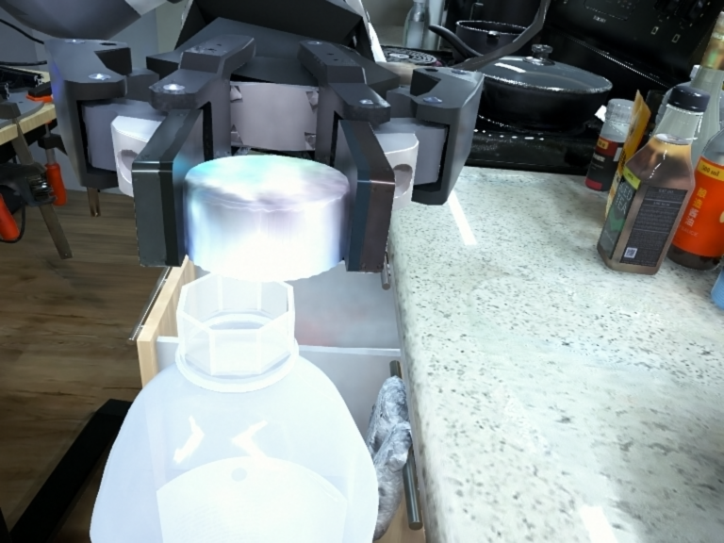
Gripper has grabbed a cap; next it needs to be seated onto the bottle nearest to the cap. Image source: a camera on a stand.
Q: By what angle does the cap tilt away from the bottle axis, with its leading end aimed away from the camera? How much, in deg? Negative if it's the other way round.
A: -4
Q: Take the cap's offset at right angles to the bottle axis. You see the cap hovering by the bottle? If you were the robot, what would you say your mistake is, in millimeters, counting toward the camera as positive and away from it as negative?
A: +7.3 mm
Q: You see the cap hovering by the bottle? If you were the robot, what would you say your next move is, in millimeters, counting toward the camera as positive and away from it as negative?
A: -7.3 mm
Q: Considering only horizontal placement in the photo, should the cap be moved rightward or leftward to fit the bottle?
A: It should be moved leftward.
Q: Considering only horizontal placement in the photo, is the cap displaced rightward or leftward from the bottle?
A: It's displaced rightward.
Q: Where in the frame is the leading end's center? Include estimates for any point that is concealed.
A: [267, 245]
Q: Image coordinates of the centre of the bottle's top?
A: [237, 299]
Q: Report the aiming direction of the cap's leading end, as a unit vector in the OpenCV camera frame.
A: [-0.08, 0.89, 0.45]
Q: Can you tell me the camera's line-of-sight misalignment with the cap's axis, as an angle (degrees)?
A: 65 degrees
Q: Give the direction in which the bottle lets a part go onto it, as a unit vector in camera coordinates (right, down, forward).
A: [-0.10, 0.85, 0.51]
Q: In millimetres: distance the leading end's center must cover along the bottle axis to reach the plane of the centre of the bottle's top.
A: 18.6 mm
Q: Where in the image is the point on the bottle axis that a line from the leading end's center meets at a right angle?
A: [236, 229]
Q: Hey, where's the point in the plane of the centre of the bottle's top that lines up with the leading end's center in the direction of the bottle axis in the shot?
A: [266, 316]
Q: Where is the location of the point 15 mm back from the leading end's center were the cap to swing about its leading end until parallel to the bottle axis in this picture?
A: [268, 179]
